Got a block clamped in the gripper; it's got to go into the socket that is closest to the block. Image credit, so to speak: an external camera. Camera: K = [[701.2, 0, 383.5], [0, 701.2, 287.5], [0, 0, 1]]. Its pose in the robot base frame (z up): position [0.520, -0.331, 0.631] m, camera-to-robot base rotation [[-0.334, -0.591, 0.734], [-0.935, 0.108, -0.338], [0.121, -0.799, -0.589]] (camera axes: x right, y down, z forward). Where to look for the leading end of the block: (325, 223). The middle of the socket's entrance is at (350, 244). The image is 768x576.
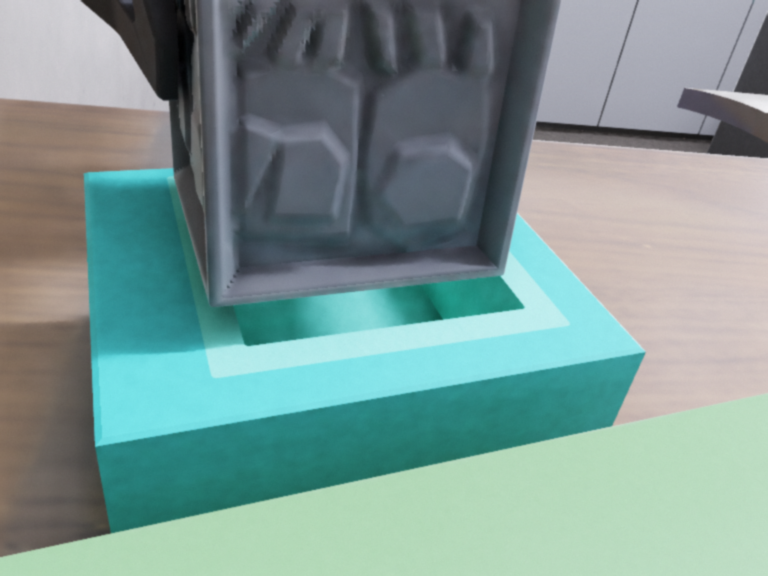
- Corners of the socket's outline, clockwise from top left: (199, 188), (421, 175), (526, 308), (245, 346)
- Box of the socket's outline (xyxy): [199, 175, 526, 346]
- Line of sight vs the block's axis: 64 degrees
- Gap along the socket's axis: 5.3 mm
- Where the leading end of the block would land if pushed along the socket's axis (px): (323, 245)
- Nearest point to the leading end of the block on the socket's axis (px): (353, 222)
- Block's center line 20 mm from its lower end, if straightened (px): (333, 131)

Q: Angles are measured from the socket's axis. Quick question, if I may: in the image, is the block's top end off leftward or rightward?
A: It is off 2° leftward.

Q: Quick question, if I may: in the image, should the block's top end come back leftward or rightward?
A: It should come back 2° rightward.

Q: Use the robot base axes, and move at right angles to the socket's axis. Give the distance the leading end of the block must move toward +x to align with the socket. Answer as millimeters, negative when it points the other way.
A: -0.5

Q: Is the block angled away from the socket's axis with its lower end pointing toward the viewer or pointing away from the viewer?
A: Toward

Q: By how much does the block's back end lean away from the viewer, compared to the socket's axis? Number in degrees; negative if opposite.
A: +5

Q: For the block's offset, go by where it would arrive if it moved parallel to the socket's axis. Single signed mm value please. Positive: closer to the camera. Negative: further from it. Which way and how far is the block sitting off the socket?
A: 1.5

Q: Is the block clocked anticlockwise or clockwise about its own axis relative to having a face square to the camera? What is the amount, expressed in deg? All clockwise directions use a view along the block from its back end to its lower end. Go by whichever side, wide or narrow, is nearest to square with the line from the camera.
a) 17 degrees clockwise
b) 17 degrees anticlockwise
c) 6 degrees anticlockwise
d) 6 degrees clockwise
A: b

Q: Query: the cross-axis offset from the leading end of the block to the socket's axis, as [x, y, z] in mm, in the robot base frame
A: [-0.5, -5.8, 0.0]

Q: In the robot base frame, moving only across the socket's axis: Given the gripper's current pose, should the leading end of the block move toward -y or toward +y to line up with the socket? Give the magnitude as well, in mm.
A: 5.8 mm -y

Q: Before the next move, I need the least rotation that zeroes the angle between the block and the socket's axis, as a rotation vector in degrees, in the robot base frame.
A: [0, -6, 0]
